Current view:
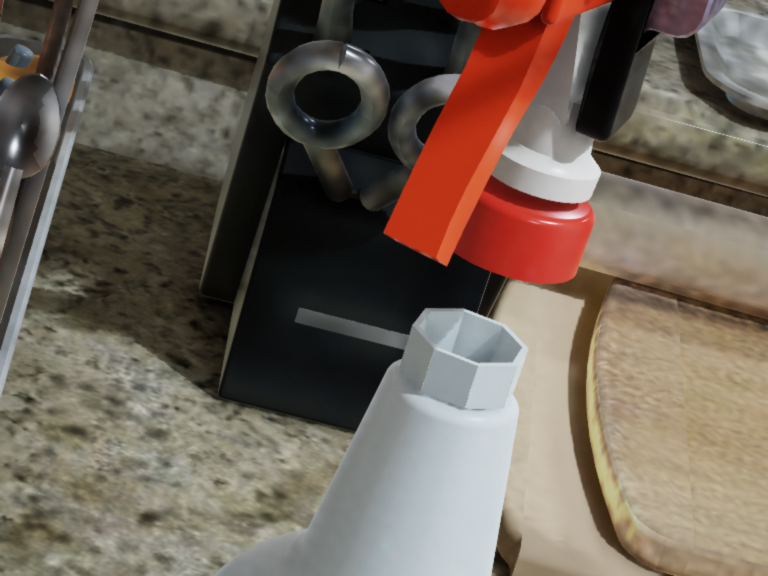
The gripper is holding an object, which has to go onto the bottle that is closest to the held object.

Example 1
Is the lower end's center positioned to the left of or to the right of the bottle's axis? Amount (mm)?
Right, 1.3 mm

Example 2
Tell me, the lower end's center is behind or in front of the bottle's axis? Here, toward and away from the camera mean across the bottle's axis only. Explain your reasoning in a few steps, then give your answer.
Lower end at (505, 248), bottle at (470, 336)
Gap along the axis ≈ 25.4 mm
Pushed straight on, it lands at (473, 346)
Its miss has a component of 8.5 px toward the viewer
Scale that way ≈ 1.89 px/mm
Offset = 8.5 / 1.89 = 4.5 mm
So: In front

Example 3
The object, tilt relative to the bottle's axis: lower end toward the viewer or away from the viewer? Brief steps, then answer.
If it were straight, the object would be seen about 67° from end-on
It's seen about 69° from end-on
Its top leans 69 - 67 = 2° away from the viewer, so its lower end points toward the viewer
So: Toward

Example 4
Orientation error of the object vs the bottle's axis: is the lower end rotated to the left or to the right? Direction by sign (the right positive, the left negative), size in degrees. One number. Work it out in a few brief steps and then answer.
Lower end at (505, 248)
50 mm back along its center line: (577, 40)
If it were straight, that would be at (573, 42)
The difference has a component of 3.5 px to the right
At about 4.7 px/mm, that's 3.5 / 4.7 = 0.7 mm
Its top leans asin(0.7 / 50) = 1° that way, so its lower end points to the left
So: -1
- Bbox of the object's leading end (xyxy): [434, 214, 576, 283]
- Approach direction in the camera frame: [-0.27, 0.87, 0.42]
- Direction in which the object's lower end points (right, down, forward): [-0.29, 0.88, 0.38]
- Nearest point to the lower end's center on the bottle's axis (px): (502, 239)
